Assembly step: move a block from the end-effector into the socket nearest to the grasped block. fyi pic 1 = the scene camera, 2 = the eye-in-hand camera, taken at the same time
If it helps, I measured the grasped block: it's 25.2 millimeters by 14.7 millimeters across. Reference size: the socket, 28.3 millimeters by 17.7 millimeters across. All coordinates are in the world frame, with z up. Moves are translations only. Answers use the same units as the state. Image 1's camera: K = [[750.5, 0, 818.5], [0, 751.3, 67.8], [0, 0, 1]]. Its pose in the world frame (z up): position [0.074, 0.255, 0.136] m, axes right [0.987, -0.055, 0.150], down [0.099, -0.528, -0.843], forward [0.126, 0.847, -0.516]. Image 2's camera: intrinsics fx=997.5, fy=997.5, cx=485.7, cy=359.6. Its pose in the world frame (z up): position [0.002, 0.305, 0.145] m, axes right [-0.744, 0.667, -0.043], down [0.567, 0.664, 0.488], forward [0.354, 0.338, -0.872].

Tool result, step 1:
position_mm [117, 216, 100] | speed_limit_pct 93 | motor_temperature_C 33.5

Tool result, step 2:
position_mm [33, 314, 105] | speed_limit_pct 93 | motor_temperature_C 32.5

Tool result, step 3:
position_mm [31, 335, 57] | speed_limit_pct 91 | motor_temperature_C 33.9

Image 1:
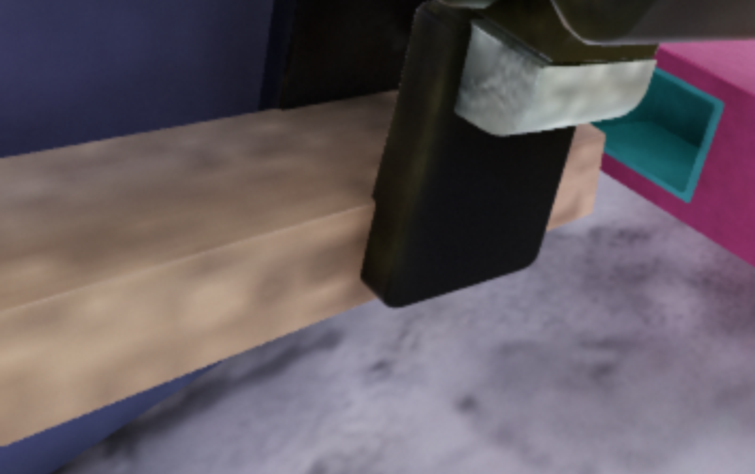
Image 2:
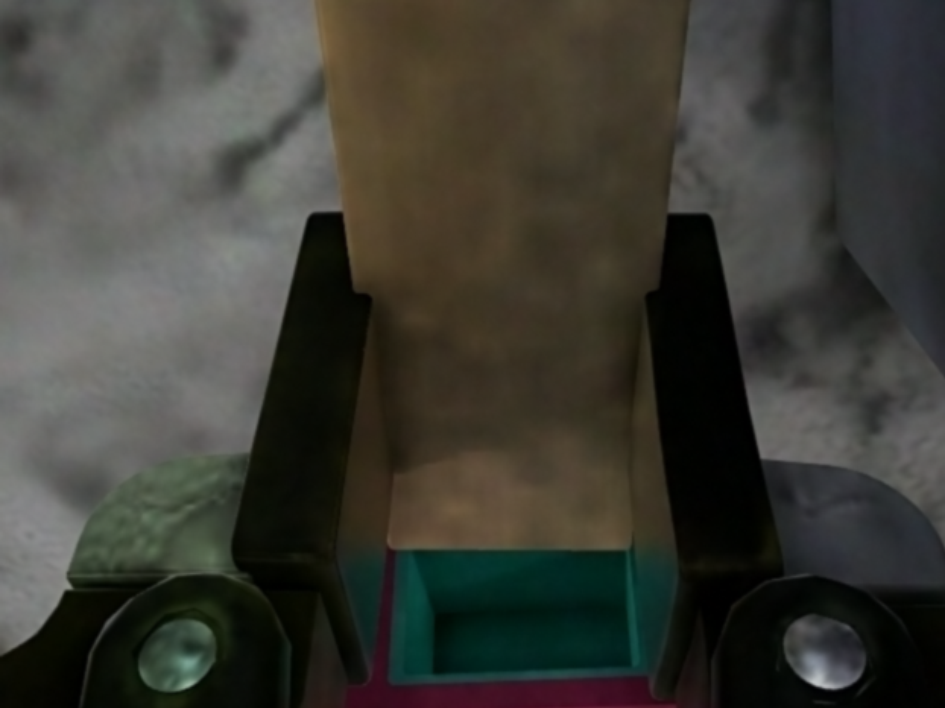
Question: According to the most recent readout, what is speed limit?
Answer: 91%

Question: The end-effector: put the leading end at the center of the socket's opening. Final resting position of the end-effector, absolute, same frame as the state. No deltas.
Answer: [43, 351, 51]

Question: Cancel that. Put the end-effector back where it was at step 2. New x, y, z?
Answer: [33, 314, 105]
